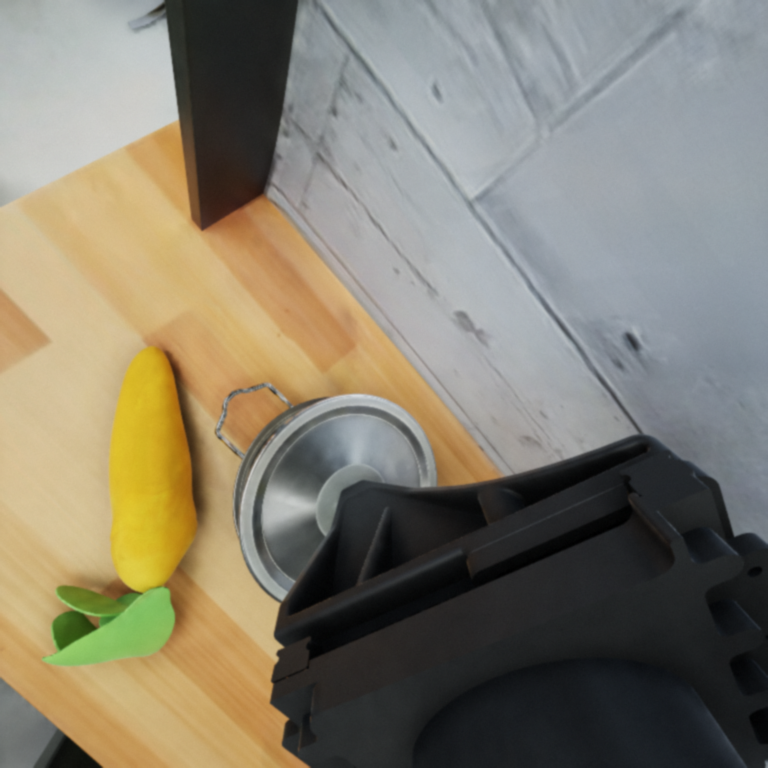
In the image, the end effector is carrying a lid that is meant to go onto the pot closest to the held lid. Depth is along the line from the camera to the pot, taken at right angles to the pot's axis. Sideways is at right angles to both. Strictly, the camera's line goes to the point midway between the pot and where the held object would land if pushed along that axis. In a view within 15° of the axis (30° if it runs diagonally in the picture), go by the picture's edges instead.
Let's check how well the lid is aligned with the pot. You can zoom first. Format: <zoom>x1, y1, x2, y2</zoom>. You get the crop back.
<zoom>160, 270, 550, 660</zoom>
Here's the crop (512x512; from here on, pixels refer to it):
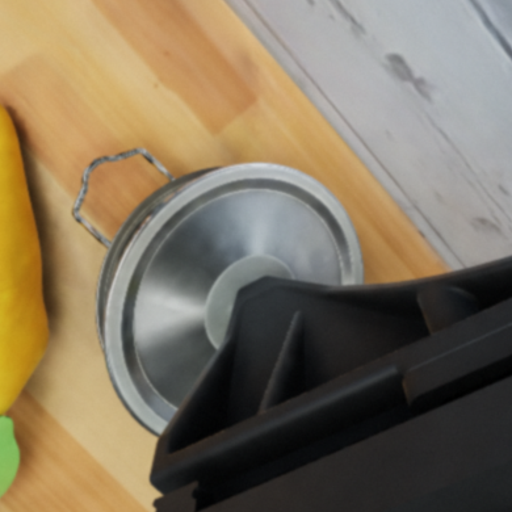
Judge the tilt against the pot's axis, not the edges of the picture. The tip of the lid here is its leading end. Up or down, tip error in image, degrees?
Up 2.1°
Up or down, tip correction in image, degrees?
Down 2.1°
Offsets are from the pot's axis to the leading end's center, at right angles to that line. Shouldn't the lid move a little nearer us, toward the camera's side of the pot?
Yes
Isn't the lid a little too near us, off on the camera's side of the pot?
No
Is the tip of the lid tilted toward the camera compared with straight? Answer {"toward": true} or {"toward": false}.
{"toward": true}
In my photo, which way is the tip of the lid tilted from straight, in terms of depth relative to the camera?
Toward the camera
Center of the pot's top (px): [233, 295]
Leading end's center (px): [248, 303]
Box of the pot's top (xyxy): [95, 165, 351, 433]
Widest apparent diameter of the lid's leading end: 299 px
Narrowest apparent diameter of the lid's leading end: 240 px
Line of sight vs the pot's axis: 14.9°
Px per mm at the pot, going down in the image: 2.7
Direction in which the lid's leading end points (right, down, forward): [-0.53, -0.07, 0.85]
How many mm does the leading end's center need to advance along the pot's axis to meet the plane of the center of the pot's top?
Unclear when looking along the axis: probably 11 to 33 mm. A look from the side would help.
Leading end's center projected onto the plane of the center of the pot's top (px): [237, 296]
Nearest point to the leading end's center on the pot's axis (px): [244, 301]
